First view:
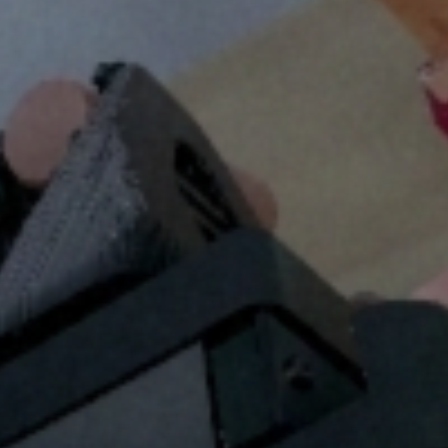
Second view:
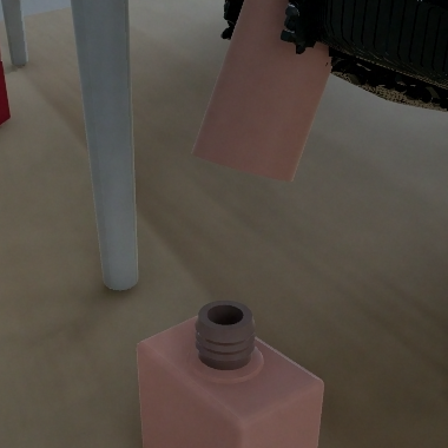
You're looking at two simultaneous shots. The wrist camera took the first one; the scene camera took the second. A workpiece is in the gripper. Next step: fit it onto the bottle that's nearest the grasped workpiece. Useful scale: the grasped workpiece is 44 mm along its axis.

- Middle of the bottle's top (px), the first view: (355, 315)
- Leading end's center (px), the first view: (229, 223)
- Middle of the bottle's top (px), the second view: (225, 314)
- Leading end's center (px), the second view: (241, 166)
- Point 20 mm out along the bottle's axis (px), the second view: (226, 223)
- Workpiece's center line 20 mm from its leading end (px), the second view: (282, 47)
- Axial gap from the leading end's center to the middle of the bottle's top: 30 mm
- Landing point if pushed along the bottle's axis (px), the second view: (237, 312)
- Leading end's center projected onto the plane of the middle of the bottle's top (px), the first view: (352, 326)
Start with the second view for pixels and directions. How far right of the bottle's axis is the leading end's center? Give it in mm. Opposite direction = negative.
2
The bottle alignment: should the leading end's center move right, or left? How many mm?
Left, 2 mm
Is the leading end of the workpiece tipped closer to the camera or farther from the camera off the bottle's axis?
Closer
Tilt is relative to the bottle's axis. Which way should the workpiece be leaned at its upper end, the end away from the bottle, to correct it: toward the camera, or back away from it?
Toward the camera
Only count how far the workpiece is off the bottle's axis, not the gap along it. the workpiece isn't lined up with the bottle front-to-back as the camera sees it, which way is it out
back, away from the camera
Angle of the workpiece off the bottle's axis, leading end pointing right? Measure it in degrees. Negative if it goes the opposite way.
-17
